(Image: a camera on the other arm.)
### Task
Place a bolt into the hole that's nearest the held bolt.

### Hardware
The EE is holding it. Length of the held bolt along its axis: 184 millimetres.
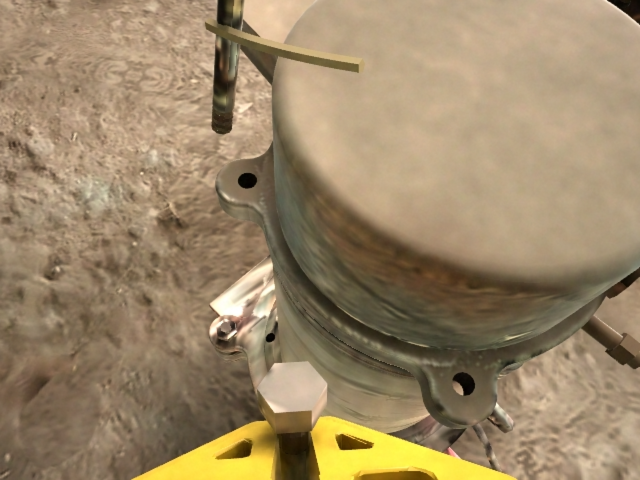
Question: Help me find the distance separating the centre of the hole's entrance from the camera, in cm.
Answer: 15.6 cm

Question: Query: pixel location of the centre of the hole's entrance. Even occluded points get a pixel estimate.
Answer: (247, 180)

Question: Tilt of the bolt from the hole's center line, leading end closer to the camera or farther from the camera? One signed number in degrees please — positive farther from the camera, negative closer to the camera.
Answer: -4.9

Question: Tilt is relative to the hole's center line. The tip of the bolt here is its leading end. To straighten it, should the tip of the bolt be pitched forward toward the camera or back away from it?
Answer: The tip should be pitched back away from the camera.

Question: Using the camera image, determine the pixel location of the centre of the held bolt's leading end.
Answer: (221, 128)

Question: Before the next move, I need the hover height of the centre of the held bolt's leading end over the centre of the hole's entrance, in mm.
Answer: 27 mm

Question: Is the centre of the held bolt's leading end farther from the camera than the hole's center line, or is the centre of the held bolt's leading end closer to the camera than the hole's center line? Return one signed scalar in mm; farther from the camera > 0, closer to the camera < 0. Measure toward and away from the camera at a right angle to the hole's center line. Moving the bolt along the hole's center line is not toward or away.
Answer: -1

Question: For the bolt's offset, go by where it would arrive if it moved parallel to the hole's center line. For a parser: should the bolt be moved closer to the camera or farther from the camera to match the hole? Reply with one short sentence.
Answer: It should be moved farther from the camera.

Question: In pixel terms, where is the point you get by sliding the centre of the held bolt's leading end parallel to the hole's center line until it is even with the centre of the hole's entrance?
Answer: (233, 186)

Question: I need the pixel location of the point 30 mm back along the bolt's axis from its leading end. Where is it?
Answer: (229, 22)

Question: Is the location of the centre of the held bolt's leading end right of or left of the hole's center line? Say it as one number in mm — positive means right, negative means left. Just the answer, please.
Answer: -4

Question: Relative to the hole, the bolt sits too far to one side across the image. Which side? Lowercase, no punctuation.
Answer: left

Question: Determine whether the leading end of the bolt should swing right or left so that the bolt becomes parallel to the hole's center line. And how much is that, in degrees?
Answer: Right, 11.3°
